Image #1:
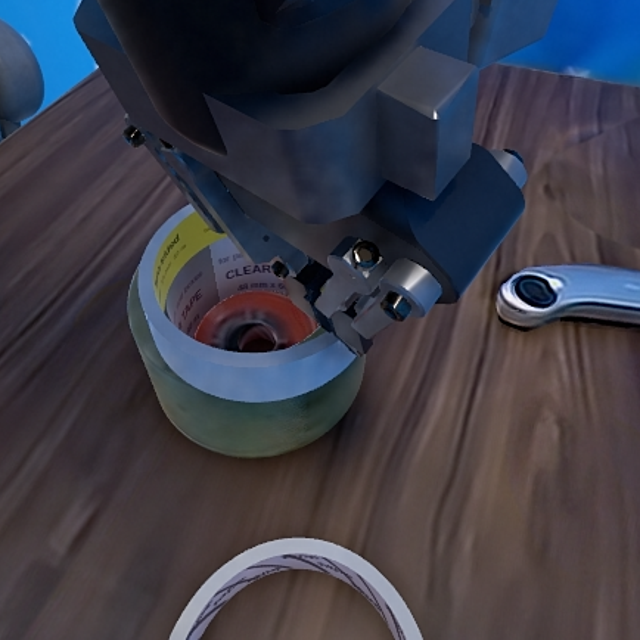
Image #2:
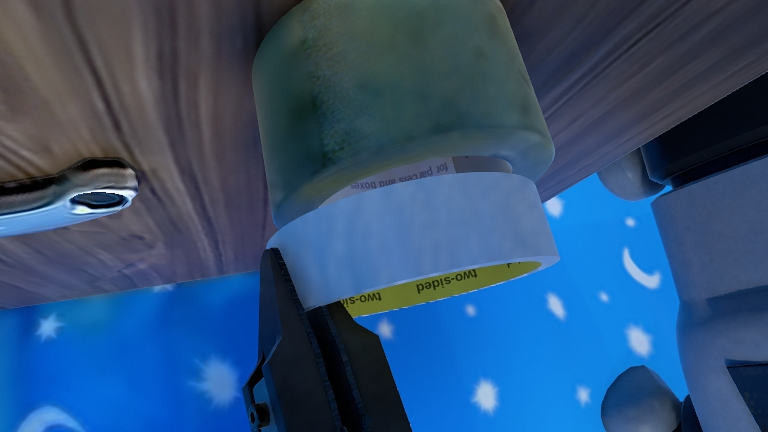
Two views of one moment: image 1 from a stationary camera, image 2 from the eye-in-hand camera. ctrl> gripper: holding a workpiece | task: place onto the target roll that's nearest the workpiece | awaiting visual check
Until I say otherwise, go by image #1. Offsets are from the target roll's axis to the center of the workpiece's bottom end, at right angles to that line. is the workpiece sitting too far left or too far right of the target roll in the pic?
too far right
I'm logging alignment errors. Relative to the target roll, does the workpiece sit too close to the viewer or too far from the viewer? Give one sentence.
It sits too close to the viewer.
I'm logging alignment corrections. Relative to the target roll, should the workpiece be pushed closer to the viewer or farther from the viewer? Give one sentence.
It should be pushed farther from the viewer.
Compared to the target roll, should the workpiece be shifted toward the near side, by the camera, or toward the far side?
Toward the far side, 23.7 mm.
